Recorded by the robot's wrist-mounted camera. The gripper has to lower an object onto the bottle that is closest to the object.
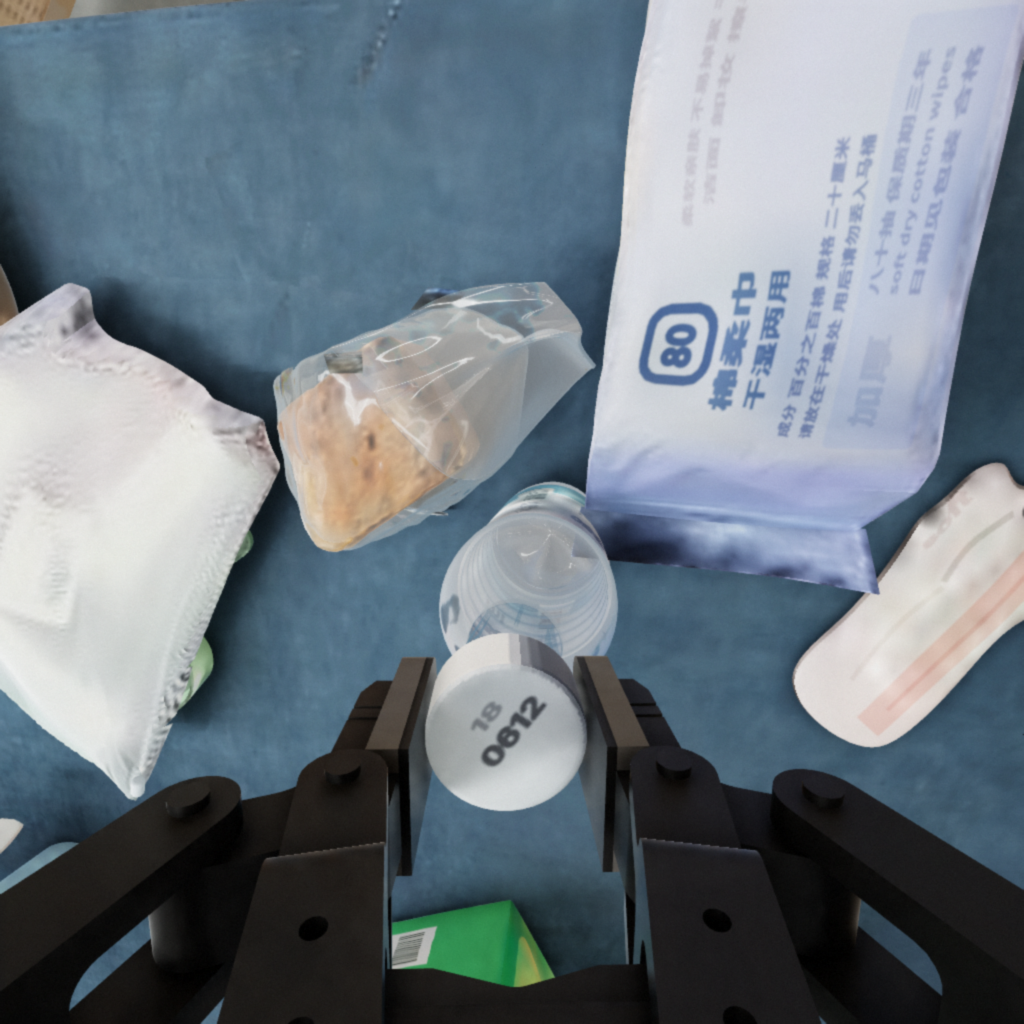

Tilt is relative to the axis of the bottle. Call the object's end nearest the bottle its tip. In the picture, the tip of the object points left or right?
left
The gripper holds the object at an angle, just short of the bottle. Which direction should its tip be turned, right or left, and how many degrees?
Right, 9 degrees
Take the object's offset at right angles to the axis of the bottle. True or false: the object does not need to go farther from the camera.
False
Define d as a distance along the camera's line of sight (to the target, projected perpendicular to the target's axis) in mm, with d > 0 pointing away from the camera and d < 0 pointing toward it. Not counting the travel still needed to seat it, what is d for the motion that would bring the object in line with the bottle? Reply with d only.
4.5
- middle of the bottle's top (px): (507, 669)
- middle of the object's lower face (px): (505, 698)
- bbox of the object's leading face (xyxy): [433, 630, 576, 763]
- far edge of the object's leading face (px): (486, 761)
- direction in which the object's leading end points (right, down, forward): [-0.02, -0.19, 0.98]
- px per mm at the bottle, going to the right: 4.0
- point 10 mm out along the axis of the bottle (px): (501, 688)
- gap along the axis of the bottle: 2.14 cm
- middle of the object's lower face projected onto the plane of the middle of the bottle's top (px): (518, 655)
